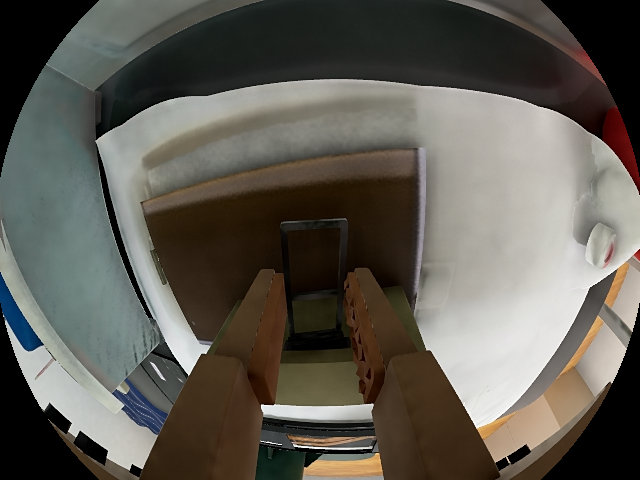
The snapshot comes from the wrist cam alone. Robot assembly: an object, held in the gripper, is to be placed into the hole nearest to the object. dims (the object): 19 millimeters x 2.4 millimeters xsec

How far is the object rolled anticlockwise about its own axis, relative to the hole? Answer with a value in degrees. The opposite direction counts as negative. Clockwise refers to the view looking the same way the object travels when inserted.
+15

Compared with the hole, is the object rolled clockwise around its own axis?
no

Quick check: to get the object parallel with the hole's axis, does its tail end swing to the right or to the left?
left

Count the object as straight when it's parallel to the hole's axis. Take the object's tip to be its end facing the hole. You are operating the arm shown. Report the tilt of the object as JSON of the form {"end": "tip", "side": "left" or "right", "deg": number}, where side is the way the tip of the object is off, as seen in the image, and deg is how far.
{"end": "tip", "side": "left", "deg": 9}

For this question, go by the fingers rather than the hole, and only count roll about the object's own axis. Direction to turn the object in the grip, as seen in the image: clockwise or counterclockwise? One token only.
clockwise

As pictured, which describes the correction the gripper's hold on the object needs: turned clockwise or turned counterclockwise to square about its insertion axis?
It needs to be turned clockwise.

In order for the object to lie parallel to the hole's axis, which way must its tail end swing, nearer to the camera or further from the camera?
further

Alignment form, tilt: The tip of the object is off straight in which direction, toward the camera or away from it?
The tip is off straight by 3° away from the camera.

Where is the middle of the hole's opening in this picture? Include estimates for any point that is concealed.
(316, 344)

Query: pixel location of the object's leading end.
(315, 340)

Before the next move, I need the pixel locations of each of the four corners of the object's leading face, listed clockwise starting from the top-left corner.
(288, 340), (341, 333), (343, 338), (288, 345)

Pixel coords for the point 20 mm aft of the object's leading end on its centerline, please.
(315, 294)

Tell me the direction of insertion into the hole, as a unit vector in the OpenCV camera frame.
[0.16, 0.92, 0.35]

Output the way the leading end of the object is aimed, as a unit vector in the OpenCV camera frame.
[0.00, 0.92, 0.39]

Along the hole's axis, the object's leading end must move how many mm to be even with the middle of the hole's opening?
2 mm

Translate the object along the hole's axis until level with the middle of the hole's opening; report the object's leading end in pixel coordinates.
(317, 344)

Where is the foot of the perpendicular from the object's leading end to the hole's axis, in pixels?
(315, 340)

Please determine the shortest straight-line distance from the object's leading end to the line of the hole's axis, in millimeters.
0
